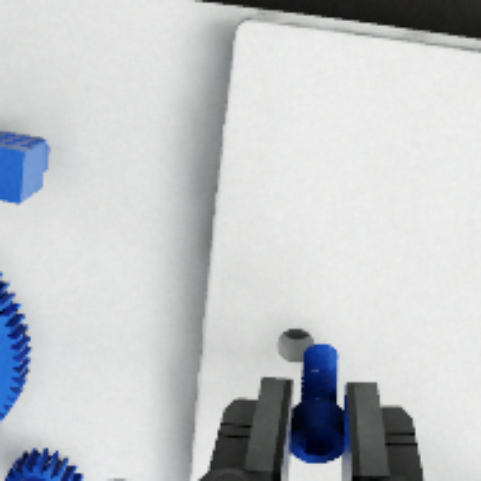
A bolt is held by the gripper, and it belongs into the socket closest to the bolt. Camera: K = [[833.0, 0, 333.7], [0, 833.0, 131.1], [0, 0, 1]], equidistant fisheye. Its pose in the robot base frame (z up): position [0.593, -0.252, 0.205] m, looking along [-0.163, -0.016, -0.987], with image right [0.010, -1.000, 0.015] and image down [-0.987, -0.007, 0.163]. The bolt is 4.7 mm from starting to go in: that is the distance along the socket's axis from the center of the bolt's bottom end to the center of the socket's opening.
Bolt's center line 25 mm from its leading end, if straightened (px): (320, 404)
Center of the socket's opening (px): (295, 345)
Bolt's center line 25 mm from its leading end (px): (317, 434)
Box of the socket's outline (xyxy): [277, 329, 313, 362]
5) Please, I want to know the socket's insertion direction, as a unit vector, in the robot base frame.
[0.00, 0.00, -1.00]
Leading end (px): (320, 355)
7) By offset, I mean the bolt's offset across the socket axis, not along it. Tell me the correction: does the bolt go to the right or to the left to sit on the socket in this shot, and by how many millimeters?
To the left, 6.0 millimeters
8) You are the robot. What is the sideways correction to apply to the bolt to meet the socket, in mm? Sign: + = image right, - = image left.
-6.0 mm
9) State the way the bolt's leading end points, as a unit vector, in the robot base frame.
[0.32, -0.03, -0.95]
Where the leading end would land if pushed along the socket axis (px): (320, 347)
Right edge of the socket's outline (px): (314, 346)
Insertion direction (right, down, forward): [-0.01, -0.16, 0.99]
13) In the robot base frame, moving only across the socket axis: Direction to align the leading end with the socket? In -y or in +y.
+y
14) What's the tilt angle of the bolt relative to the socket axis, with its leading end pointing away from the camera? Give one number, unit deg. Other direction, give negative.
-19
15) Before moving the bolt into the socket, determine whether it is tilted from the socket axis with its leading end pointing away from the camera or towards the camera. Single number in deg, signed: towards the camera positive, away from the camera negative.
19
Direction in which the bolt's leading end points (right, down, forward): [0.02, -0.47, 0.88]
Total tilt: 19 deg
